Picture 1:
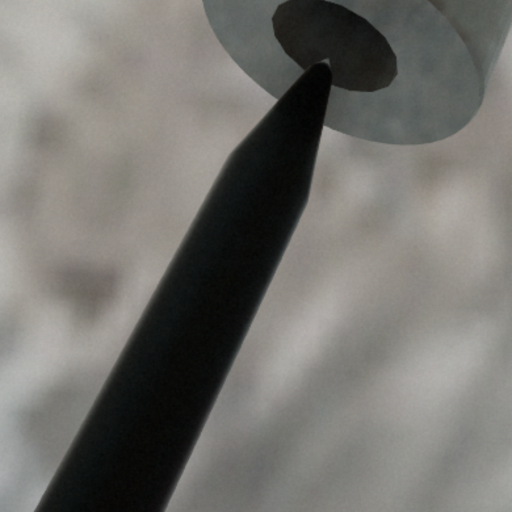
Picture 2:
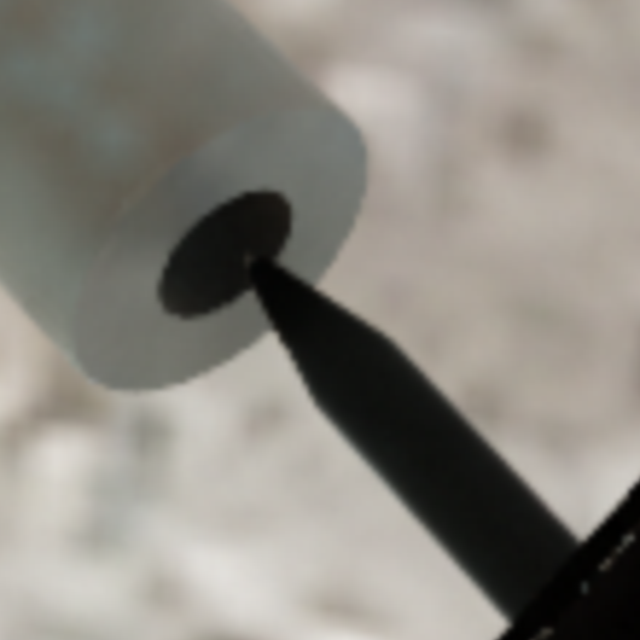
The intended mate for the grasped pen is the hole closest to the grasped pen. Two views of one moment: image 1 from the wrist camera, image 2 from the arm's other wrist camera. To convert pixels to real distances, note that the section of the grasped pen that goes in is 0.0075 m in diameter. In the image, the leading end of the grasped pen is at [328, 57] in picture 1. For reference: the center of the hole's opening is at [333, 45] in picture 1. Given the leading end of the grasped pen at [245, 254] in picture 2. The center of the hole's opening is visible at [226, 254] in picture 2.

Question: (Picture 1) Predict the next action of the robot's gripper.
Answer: Tilt the grasped pen's tail end 4 degrees away from the camera, pivoting on its leading end. Then push it straight in.
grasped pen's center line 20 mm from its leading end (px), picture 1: [234, 244]
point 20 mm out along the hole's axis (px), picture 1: [233, 237]
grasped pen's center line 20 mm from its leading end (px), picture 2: [406, 430]
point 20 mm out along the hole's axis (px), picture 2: [398, 431]
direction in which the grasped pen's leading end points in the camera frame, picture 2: [-0.64, -0.66, 0.39]
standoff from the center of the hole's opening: 0.4 mm
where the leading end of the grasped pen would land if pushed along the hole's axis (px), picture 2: [242, 251]
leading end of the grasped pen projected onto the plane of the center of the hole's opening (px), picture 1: [329, 54]

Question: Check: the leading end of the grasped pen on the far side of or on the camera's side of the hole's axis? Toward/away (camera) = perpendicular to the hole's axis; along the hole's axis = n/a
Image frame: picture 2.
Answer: far side

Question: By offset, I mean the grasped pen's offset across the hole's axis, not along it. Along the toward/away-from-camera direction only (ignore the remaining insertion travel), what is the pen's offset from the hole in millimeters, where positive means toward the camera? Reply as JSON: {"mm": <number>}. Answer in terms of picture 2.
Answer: {"mm": -1.2}
